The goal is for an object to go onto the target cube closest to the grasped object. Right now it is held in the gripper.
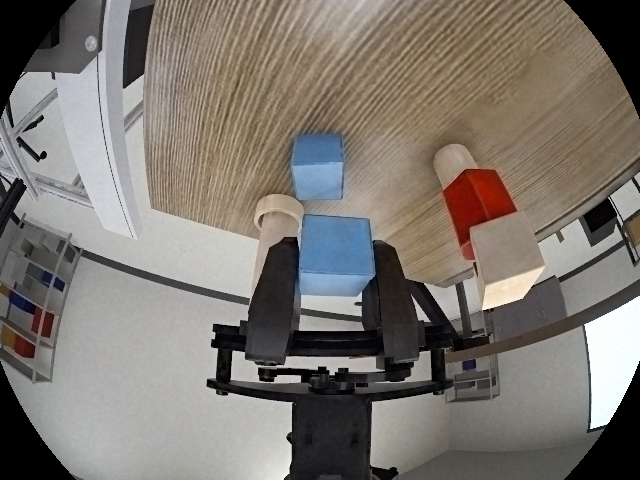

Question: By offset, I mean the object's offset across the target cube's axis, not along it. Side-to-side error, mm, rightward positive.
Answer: 7 mm
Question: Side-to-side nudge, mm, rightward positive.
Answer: -7 mm
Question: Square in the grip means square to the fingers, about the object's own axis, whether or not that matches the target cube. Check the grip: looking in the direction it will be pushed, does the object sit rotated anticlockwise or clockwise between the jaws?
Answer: It sits rotated clockwise between the jaws.
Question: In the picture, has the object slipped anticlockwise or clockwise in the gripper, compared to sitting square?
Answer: clockwise
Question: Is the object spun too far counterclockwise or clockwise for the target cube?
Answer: Clockwise
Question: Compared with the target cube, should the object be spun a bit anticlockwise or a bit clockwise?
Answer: anticlockwise
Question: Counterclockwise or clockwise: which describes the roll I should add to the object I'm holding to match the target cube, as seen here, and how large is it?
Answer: Counterclockwise, 8°.
